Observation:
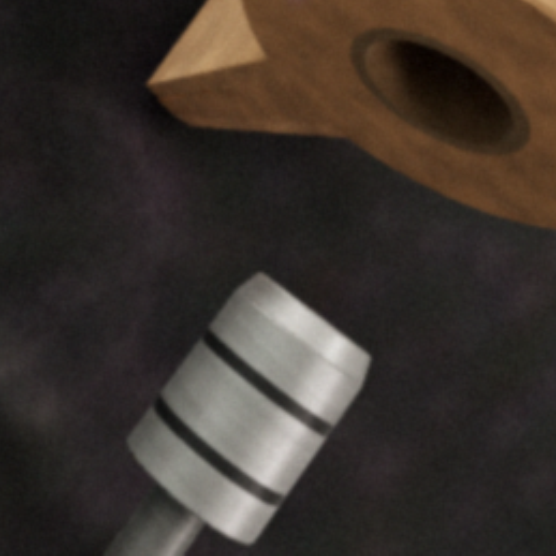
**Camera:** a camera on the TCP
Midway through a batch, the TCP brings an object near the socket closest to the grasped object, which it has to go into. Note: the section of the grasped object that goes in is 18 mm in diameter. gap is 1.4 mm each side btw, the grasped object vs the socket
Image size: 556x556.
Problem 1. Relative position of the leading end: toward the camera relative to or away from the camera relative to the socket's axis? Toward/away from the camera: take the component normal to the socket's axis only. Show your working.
Leading end at (315, 313), socket at (437, 93)
Gap along the axis ≈ 31.5 mm
Pushed straight in, it lands at (437, 102)
Its miss has a component of 7.4 px away from the camera
Scale that way ≈ 3.46 px/mm
Offset = 7.4 / 3.46 = 2.1 mm
Answer: away

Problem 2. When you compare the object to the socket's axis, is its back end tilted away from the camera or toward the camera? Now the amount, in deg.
away, 14°
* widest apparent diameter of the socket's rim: 167 px
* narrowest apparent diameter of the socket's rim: 73 px
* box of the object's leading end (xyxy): [257, 268, 374, 359]
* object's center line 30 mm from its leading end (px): (155, 537)
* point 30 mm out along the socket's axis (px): (319, 295)
